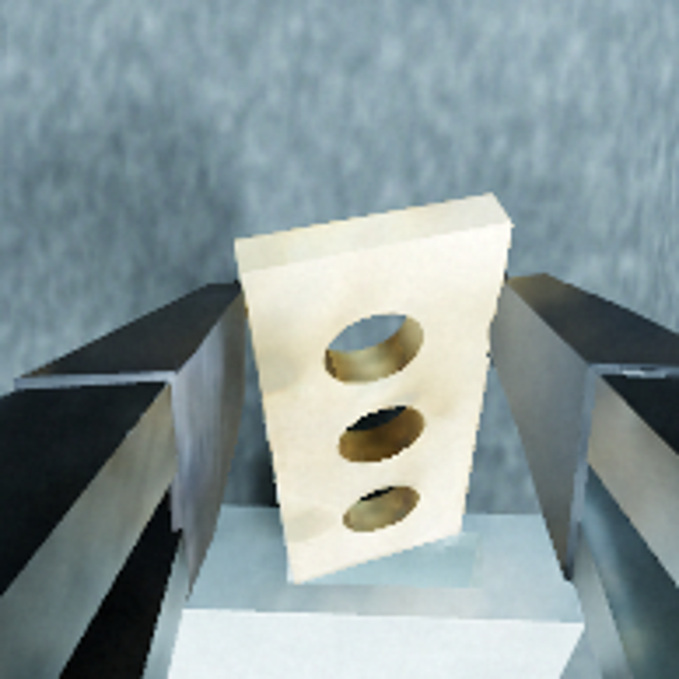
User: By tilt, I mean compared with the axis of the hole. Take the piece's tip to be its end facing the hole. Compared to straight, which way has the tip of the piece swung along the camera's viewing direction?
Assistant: Toward the camera
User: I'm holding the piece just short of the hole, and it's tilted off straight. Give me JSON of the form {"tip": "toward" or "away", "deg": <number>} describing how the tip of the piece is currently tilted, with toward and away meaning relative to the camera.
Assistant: {"tip": "toward", "deg": 2}
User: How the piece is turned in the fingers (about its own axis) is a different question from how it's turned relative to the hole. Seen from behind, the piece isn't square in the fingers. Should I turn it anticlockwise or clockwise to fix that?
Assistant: clockwise
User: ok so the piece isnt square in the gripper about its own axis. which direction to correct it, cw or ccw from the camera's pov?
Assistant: cw
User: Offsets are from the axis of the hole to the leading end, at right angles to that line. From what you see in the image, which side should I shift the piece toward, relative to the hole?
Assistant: The right
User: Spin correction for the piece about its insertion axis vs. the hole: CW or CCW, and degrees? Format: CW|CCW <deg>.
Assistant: CW 19
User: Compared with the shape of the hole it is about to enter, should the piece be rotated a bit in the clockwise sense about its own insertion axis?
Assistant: Yes
